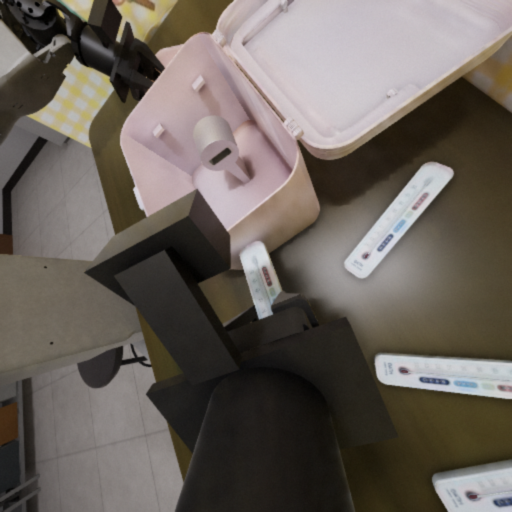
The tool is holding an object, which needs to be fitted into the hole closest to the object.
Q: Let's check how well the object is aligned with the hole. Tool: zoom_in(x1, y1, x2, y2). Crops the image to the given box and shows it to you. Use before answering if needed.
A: zoom_in(100, 100, 340, 340)
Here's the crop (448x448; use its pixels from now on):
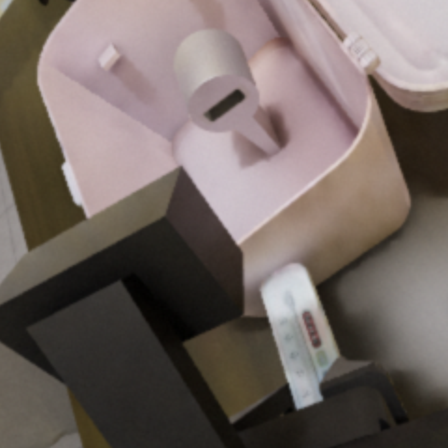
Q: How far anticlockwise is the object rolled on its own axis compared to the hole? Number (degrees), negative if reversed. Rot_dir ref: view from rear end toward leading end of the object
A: -10
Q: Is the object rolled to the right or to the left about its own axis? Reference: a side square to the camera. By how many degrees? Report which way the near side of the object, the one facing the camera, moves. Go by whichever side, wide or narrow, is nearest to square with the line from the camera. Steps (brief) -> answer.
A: Across its leading end, its midline runs from (265, 279) to (298, 263)
Square to the camera, that would run from (264, 277) to (299, 265)
So it's rolled about 13° to the left
So: Left, 13 deg
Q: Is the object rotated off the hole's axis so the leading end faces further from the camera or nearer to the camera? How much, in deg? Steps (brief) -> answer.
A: If it were straight, the object would be seen about 71° from end-on
It's seen about 61° from end-on
Its rear end leans 71 - 61 = 10° nearer to the camera, so its leading end points further from the camera
So: Further, 10 deg
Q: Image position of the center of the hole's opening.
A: (224, 106)
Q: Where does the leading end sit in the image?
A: (281, 271)
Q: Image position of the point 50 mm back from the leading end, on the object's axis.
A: (308, 349)
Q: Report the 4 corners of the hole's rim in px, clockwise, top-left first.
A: (202, 114), (237, 87), (247, 97), (212, 122)
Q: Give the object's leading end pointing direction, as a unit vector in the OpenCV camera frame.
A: [-0.29, -0.85, 0.43]
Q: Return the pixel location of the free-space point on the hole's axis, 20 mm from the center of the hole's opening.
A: (232, 129)
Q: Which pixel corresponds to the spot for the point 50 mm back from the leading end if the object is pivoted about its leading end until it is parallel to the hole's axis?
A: (309, 352)
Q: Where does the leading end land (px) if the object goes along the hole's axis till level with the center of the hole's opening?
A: (225, 108)
